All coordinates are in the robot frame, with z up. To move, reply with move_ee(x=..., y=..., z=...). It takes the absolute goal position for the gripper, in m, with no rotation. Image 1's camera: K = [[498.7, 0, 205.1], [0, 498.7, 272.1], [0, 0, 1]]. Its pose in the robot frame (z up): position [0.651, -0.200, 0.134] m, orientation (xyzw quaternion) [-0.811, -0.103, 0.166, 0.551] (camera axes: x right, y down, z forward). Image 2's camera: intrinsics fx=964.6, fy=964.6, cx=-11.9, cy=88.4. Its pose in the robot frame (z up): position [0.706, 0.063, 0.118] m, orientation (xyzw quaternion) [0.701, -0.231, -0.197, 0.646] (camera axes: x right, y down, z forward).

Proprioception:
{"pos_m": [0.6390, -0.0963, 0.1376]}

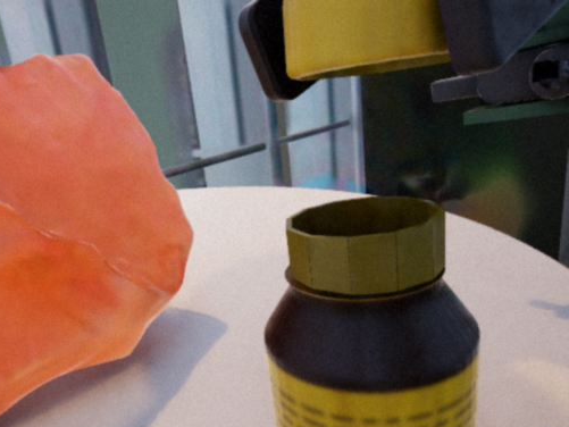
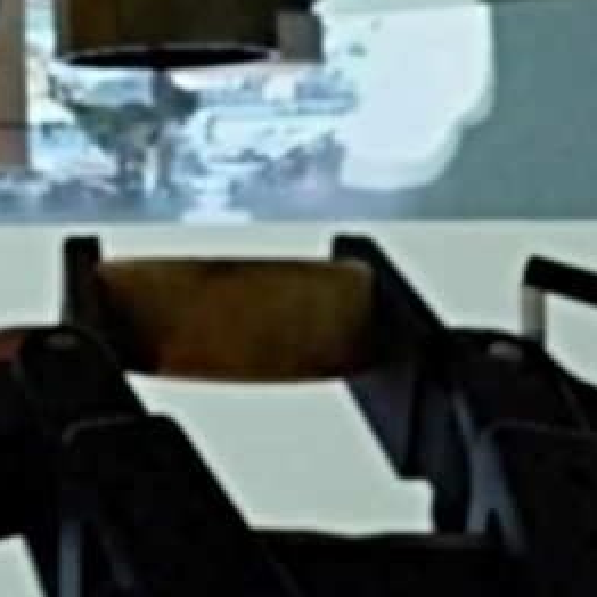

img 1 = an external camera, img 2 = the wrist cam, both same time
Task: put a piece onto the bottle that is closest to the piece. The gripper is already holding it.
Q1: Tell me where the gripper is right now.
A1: [0.6390, -0.0963, 0.1376]
